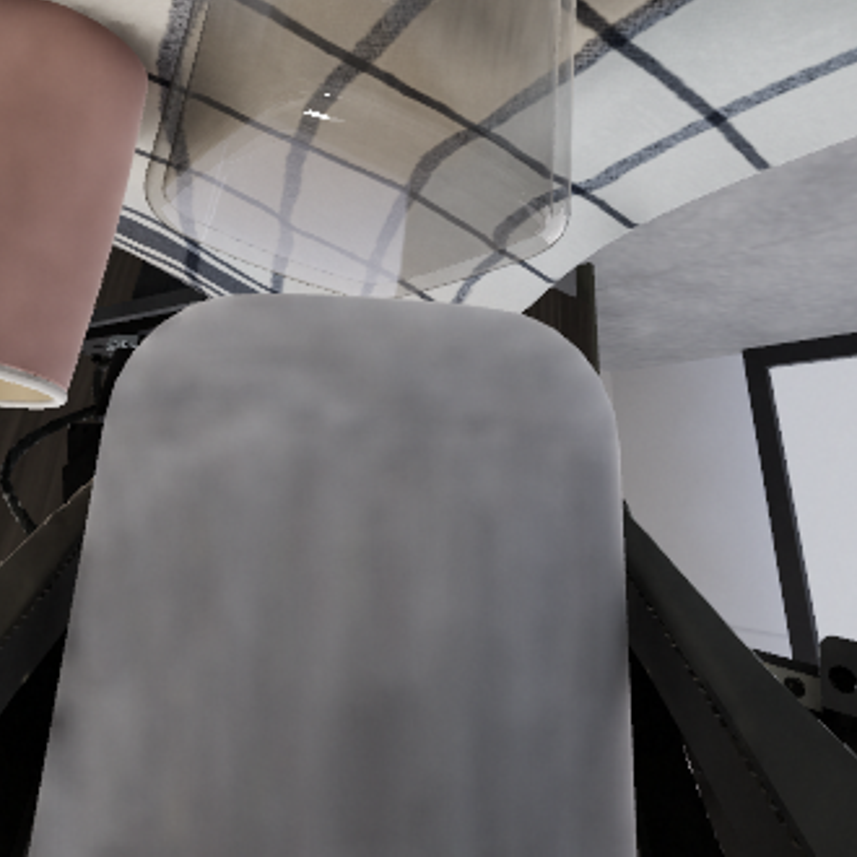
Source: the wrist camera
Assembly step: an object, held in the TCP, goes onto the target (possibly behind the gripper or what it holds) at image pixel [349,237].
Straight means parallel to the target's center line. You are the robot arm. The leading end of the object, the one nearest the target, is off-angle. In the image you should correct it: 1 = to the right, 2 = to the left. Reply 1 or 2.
1
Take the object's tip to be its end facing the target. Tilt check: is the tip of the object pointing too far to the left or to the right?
left
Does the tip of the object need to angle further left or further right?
Further right
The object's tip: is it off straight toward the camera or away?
Toward, by 16°.
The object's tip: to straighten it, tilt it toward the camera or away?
Away, by 16°.
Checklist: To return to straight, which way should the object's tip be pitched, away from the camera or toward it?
The tip should be pitched 16° away from the camera.
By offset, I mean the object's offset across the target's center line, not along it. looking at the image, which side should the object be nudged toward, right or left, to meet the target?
left
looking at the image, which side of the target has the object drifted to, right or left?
right
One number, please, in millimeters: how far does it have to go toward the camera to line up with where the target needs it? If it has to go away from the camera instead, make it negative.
-5.4 mm
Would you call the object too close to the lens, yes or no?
Yes
